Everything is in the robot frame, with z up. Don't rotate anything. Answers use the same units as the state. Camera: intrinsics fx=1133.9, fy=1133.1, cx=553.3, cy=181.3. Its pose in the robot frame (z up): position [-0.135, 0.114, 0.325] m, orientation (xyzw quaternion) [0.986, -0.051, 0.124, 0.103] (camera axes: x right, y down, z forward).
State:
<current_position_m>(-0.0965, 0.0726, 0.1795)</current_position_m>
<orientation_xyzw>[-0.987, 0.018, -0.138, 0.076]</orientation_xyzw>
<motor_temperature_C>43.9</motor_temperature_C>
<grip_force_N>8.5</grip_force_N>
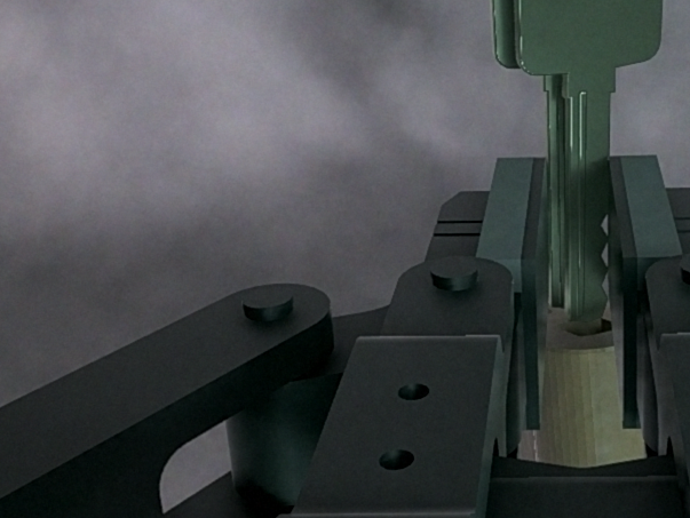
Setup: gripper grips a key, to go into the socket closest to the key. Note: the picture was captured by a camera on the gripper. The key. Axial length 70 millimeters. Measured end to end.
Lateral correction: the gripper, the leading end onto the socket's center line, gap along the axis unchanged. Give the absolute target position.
(-0.0948, 0.0726, 0.1801)
